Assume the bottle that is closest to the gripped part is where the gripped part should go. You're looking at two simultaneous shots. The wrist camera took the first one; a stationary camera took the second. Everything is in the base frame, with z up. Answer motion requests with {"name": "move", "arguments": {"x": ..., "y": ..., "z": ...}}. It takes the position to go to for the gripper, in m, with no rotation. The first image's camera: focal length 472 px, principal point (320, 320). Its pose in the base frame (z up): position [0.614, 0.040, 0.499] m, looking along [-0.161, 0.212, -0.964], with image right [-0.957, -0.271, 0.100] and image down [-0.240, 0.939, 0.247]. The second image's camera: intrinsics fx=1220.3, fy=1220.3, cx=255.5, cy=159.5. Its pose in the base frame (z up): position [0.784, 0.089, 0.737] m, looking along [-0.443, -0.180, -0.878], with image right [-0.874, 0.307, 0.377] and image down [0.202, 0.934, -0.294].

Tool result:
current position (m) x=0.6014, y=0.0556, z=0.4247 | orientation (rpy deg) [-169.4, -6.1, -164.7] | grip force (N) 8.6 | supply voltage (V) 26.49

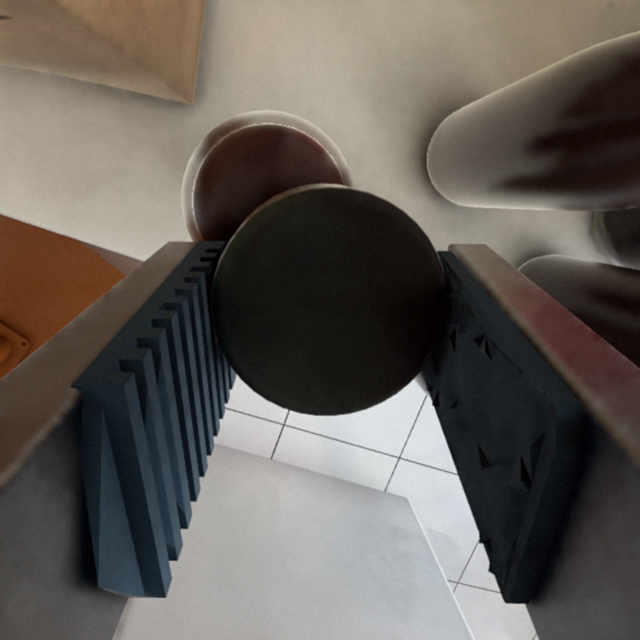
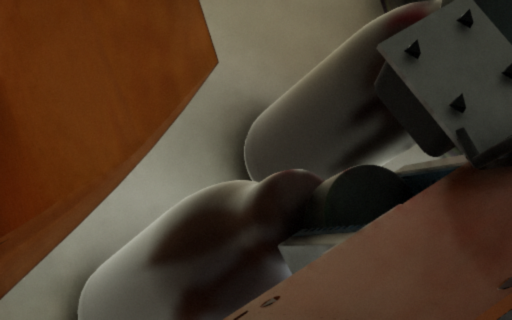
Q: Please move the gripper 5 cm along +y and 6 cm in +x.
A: {"name": "move", "arguments": {"x": 0.6614, "y": 0.1056, "z": 0.4247}}
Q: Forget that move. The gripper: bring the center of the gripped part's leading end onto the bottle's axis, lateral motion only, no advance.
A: {"name": "move", "arguments": {"x": 0.6124, "y": 0.0459, "z": 0.4247}}
